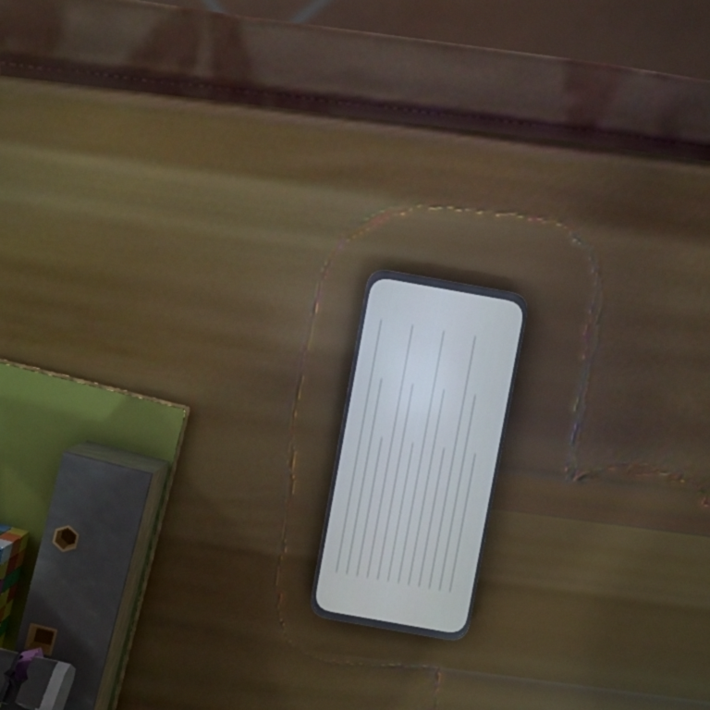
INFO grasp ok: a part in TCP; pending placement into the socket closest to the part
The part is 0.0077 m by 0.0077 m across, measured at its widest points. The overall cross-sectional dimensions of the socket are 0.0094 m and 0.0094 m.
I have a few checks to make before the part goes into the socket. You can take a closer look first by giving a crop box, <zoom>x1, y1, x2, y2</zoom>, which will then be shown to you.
<zoom>0, 600, 100, 700</zoom>
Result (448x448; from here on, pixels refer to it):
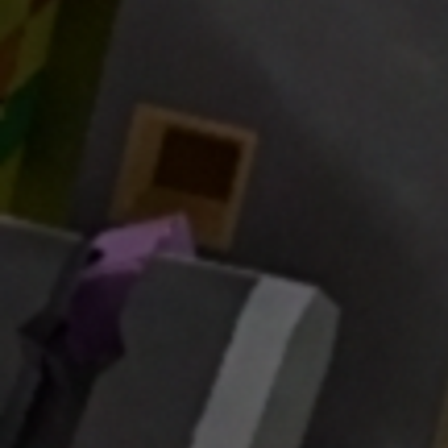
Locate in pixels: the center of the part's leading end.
(154, 262)
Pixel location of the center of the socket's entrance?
(182, 177)
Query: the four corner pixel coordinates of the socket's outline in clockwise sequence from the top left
(145, 116), (243, 141), (219, 237), (122, 212)
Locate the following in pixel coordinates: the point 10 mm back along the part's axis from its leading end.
(110, 311)
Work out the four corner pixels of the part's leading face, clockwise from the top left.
(101, 232), (184, 211), (206, 293), (124, 313)
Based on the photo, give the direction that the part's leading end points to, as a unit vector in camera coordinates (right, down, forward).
[-0.01, -0.05, 1.00]
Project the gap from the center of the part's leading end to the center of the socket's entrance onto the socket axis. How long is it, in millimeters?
13.7 mm
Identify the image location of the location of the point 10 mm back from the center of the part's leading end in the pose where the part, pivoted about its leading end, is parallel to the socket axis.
(109, 309)
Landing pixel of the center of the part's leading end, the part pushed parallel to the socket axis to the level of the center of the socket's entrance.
(212, 202)
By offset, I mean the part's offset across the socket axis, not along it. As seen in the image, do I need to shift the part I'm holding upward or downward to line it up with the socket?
upward
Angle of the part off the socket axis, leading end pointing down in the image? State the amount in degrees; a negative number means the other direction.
-1
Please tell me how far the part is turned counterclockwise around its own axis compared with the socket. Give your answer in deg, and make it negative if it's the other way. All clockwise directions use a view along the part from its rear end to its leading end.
28
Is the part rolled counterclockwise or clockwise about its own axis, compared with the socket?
Counterclockwise
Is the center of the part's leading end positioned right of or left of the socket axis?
Right
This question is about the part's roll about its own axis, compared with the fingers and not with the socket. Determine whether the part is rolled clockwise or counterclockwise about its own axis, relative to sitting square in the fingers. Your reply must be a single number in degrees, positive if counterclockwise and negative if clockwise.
28
